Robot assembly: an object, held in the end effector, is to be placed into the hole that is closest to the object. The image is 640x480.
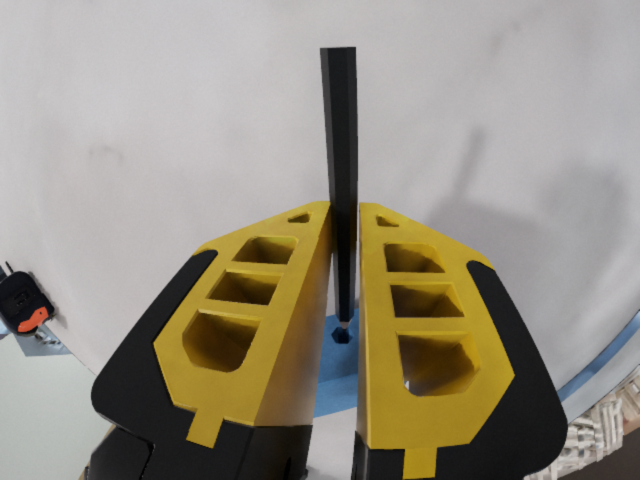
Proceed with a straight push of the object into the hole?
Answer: No. Swing the object's tail end 2° away from the viewer, pivoting on its leading end. Move the object 1.0 mm to the left. Then push it straight in.
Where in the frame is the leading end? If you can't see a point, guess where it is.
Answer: [344, 331]
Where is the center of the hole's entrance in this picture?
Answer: [342, 335]
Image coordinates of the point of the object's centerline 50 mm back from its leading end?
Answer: [344, 246]
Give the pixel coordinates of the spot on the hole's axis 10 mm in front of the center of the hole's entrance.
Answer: [342, 322]
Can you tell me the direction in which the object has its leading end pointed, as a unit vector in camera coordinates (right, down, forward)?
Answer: [0.07, 0.75, 0.66]
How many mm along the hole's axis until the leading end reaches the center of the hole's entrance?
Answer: 2.4 mm
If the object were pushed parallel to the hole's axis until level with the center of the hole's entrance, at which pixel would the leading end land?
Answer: [344, 334]
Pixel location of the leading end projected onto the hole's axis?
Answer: [342, 332]
